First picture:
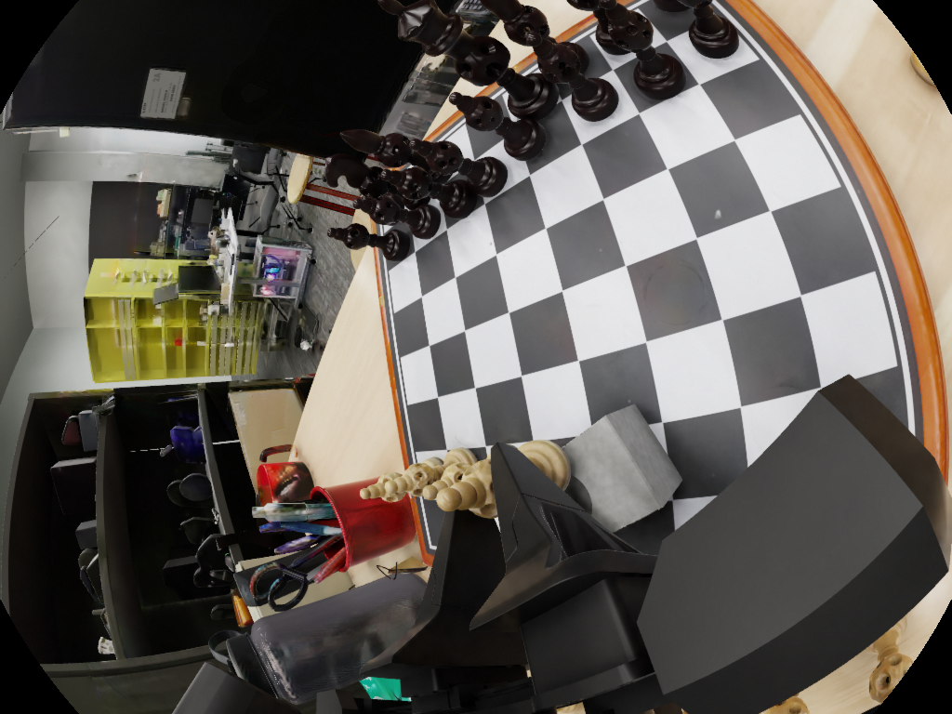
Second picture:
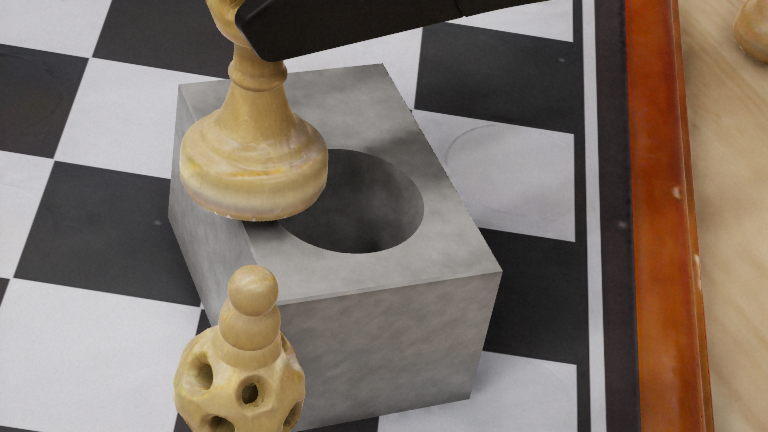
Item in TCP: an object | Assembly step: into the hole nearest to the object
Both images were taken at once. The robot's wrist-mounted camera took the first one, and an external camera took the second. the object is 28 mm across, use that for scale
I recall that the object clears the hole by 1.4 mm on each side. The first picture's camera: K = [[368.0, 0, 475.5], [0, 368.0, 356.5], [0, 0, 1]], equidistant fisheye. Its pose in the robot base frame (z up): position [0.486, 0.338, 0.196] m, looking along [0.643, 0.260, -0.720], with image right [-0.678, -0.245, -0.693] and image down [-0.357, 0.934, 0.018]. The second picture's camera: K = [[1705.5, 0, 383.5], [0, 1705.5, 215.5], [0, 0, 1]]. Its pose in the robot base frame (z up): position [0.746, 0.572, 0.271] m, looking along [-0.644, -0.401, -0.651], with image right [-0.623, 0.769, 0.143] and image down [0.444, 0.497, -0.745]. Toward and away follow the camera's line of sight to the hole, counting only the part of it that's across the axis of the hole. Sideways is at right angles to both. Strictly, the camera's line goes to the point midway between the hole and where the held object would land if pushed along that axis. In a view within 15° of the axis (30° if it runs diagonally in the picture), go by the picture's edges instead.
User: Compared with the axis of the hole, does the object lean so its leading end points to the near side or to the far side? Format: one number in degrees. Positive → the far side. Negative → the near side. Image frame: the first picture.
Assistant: +8
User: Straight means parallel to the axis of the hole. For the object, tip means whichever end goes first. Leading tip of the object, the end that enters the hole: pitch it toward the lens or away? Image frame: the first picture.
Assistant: Toward the lens
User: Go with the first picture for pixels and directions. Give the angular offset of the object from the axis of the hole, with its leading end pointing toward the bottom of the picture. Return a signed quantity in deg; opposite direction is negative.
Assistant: +1
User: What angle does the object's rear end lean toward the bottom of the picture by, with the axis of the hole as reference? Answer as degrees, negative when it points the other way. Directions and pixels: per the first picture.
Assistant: -1
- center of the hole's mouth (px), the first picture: [562, 503]
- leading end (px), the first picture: [544, 469]
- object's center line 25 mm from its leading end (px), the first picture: [515, 480]
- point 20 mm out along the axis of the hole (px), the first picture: [537, 518]
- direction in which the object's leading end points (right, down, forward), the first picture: [0.62, 0.08, 0.78]
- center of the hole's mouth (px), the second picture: [345, 199]
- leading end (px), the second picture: [253, 183]
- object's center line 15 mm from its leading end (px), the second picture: [256, 115]
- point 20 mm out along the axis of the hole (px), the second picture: [359, 118]
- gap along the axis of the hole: 0.0037 m
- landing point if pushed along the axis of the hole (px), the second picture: [251, 198]
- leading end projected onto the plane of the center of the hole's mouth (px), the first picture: [549, 467]
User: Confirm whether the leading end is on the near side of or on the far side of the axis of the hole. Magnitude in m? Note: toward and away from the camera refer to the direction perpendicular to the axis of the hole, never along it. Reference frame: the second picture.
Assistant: near side, 0.0036 m
